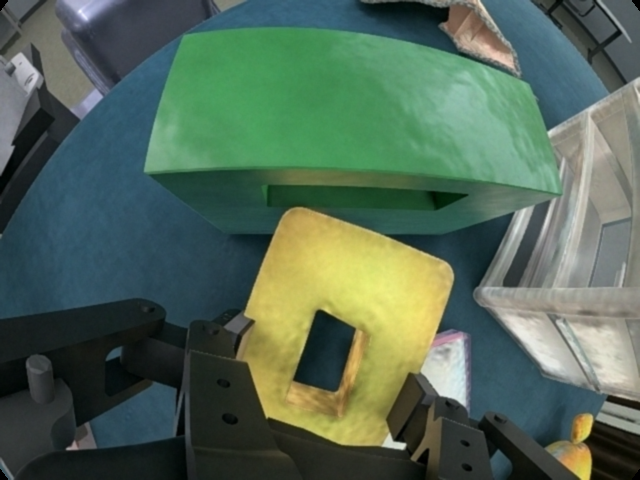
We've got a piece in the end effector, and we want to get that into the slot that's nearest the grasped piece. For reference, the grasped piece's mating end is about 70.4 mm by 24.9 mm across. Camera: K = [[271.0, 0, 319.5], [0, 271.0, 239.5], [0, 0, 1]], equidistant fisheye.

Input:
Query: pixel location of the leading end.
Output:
(370, 235)

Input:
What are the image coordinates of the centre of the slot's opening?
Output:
(367, 199)

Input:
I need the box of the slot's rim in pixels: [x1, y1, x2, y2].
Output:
[260, 184, 470, 210]

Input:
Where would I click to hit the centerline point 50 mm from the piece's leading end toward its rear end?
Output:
(328, 352)

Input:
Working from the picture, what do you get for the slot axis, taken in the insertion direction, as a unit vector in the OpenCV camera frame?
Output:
[-0.02, -0.99, 0.14]

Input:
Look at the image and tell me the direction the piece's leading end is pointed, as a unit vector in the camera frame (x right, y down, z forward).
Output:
[0.33, -0.94, 0.09]

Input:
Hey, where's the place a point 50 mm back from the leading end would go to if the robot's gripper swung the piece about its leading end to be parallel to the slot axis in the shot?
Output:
(372, 359)

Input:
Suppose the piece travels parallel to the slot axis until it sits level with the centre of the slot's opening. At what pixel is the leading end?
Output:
(368, 209)

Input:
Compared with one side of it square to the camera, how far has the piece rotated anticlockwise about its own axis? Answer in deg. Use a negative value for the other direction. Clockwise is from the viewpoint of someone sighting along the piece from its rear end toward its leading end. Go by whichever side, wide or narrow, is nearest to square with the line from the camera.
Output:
-9

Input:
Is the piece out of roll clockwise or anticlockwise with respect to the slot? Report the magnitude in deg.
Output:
Anticlockwise, 5°

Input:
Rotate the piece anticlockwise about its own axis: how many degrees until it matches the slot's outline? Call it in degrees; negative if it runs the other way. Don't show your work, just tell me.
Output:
-5

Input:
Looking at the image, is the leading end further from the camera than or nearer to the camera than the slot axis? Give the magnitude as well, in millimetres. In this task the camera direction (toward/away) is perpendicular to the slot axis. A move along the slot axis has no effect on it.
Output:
Further, 15.3 mm
